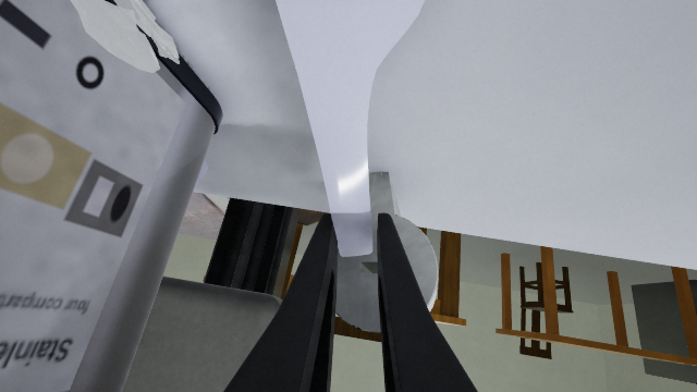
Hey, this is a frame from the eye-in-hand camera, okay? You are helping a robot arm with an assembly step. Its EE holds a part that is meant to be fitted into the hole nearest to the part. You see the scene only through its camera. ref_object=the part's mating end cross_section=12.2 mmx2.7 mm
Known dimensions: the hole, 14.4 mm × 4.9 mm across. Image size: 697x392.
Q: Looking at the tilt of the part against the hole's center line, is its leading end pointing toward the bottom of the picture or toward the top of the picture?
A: down
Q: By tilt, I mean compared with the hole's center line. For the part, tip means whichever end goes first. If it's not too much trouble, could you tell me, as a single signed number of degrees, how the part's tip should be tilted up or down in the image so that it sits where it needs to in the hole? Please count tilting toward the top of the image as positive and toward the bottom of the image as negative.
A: +4°
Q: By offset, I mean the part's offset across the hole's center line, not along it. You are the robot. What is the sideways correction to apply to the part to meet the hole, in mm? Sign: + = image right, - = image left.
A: +5 mm
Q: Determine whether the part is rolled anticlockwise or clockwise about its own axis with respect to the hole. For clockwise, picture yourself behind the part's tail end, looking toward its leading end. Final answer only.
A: anticlockwise
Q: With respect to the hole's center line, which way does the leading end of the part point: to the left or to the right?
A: left
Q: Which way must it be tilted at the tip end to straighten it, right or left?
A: right
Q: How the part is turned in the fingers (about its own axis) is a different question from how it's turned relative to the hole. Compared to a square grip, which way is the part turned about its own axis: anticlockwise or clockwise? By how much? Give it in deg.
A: 6° anticlockwise
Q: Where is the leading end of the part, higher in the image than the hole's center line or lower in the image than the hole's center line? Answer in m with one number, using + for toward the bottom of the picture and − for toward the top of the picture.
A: -0.002
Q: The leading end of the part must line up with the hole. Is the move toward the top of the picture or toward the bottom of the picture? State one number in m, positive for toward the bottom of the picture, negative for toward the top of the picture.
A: 0.002
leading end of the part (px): (356, 254)
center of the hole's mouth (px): (376, 267)
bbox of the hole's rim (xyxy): [359, 261, 393, 273]
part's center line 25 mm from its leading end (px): (355, 230)
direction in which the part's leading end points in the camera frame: [0.04, 0.46, 0.89]
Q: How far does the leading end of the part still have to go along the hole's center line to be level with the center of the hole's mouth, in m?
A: Can't tell exactly from nearly end-on: probably 0.009 to 0.023 m. A look from the side would settle it.
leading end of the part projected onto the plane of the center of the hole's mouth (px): (365, 262)
